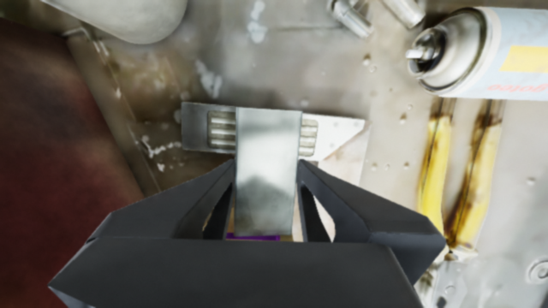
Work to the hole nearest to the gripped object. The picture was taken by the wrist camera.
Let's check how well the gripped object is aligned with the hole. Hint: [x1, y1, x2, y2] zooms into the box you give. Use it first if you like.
[180, 50, 380, 250]
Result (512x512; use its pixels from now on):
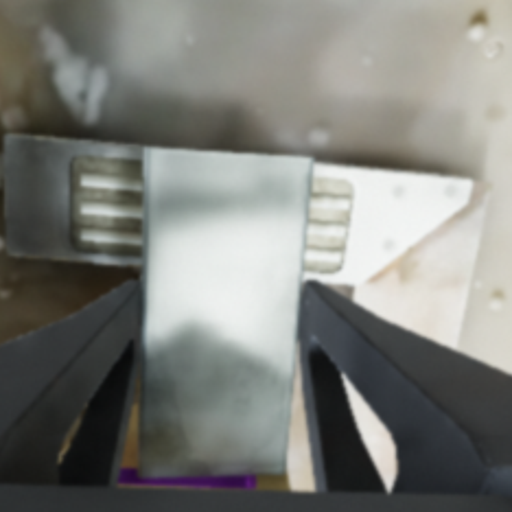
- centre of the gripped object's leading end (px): (212, 470)
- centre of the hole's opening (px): (170, 477)
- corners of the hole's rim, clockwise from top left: (94, 467), (248, 473), (249, 488), (88, 482)
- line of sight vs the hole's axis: 56°
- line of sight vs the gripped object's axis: 56°
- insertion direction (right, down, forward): [-0.06, 0.98, 0.21]
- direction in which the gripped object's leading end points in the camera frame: [-0.06, 0.97, 0.22]
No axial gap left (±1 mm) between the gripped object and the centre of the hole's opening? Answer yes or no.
yes
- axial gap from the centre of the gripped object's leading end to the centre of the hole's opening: 0 mm
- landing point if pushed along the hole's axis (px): (212, 471)
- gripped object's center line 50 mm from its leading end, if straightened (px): (221, 281)
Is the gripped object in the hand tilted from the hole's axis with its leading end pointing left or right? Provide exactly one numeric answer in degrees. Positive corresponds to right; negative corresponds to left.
0
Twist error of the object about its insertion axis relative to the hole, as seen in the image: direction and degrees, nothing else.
counterclockwise 6°
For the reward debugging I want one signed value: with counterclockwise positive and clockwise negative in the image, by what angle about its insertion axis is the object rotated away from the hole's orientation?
6°
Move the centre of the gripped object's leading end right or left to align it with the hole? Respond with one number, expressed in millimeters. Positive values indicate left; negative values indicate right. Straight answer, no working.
11
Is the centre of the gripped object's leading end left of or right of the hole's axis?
right
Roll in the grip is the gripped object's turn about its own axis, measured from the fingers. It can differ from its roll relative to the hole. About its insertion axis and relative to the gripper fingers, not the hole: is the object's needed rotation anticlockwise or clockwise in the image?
clockwise
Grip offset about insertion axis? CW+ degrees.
-5°
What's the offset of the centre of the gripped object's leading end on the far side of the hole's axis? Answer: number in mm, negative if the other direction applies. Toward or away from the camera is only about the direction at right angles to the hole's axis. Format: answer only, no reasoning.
3
